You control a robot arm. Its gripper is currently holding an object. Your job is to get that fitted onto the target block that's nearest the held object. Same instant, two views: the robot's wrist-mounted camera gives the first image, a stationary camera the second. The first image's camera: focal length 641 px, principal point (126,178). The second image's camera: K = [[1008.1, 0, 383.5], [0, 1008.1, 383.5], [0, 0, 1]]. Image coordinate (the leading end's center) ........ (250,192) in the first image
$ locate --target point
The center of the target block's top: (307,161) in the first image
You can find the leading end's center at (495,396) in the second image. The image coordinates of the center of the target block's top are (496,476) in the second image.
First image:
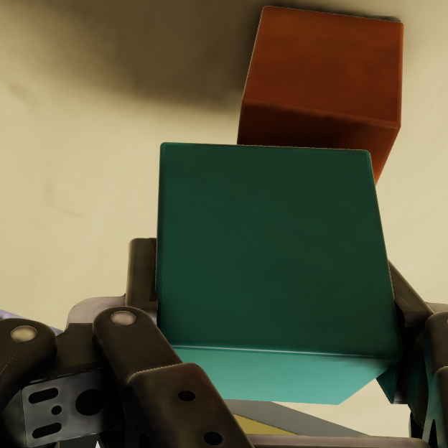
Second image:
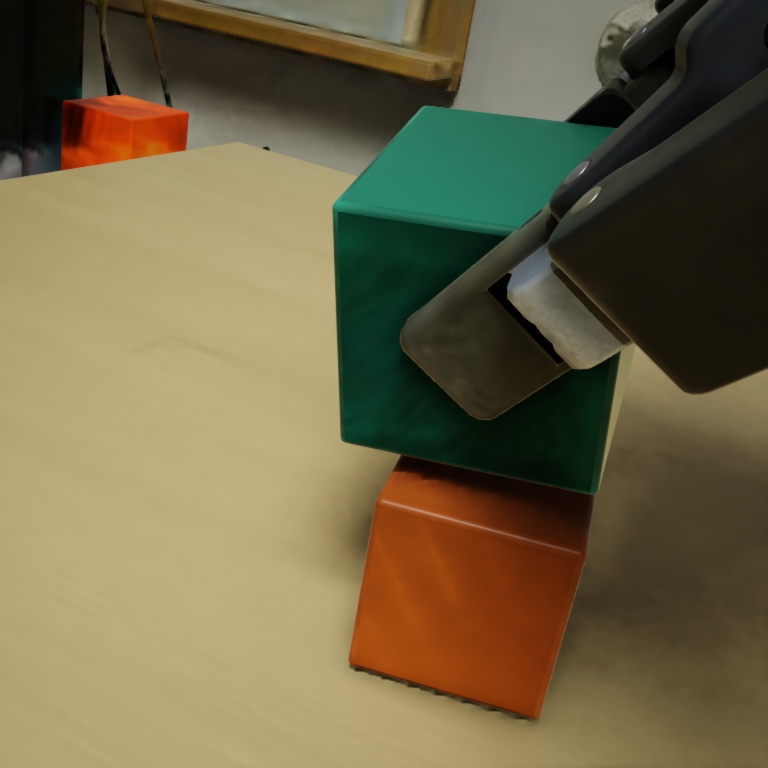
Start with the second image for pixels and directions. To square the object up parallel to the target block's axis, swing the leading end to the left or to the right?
Left
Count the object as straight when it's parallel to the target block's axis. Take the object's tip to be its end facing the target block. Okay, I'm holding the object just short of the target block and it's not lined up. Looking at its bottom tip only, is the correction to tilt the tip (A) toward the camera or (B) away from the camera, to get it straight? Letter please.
A
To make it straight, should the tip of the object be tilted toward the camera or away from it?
The tip should be tilted 11° toward the camera.
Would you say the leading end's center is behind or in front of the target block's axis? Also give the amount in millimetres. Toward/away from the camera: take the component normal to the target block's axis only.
Behind, 13.6 mm
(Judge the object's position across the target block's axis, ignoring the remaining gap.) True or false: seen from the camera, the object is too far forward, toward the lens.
False
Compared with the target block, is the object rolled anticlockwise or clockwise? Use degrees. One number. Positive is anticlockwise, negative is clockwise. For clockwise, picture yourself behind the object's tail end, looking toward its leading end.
-3
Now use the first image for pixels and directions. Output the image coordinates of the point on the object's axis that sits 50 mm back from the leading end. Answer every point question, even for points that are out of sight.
(258,379)
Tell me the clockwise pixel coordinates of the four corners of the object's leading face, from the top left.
(160,139), (372,147), (321,234), (155,227)
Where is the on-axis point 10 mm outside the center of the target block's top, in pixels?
(303,190)
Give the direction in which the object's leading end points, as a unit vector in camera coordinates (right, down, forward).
[0.06, -0.87, 0.50]
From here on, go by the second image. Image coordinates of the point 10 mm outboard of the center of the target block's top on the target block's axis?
(506,431)
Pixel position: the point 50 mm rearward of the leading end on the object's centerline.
(514,164)
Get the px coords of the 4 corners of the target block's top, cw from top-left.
(421,411), (602,458), (588,557), (373,498)
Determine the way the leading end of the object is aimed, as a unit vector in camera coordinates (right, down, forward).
[0.00, 0.82, 0.57]
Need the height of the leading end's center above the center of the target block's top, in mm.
10.6 mm
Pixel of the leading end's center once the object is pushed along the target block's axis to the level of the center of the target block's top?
(485,442)
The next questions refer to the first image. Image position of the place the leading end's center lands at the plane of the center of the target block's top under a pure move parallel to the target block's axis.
(256,162)
